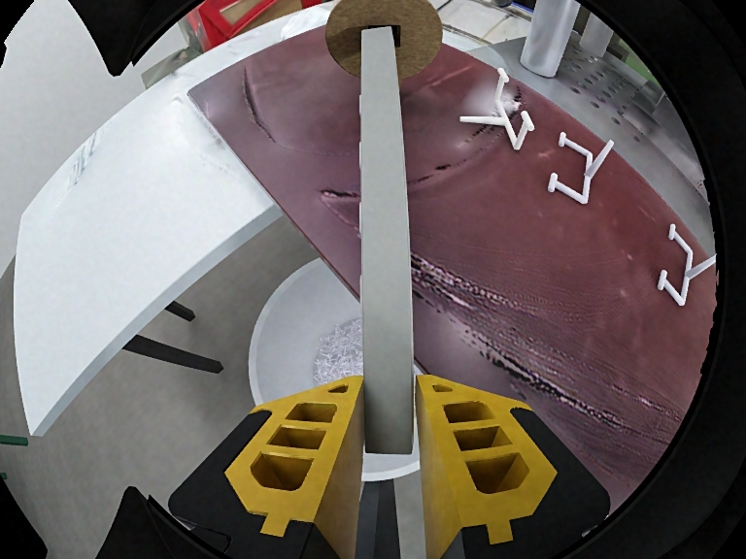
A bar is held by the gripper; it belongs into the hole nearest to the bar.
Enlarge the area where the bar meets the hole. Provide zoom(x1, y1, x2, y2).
zoom(330, 0, 430, 100)
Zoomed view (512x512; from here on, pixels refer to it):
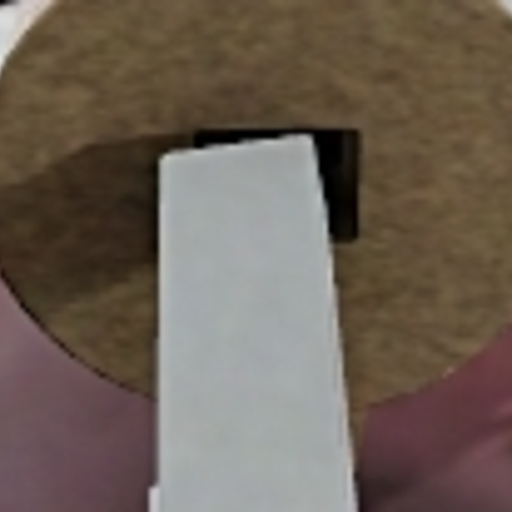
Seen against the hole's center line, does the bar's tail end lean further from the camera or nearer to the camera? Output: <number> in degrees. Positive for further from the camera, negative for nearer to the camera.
13
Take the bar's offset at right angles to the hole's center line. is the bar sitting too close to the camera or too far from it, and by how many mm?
too close to the camera, 3.6 mm
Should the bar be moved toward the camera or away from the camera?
away from the camera
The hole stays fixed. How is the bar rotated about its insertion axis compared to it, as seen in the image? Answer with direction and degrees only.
counterclockwise 8 degrees
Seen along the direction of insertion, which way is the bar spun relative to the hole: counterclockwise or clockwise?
It's spun counterclockwise.
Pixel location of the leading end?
[245, 185]
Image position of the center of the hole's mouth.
[277, 186]
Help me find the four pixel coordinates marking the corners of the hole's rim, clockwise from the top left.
[191, 131], [360, 128], [358, 242], [197, 245]
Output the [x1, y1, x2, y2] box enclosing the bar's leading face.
[158, 131, 327, 239]
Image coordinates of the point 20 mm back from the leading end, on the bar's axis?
[250, 298]
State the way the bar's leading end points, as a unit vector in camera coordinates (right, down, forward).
[-0.02, -0.99, 0.16]
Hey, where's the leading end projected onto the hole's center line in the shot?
[280, 213]
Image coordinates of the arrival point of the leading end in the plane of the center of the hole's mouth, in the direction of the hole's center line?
[242, 160]
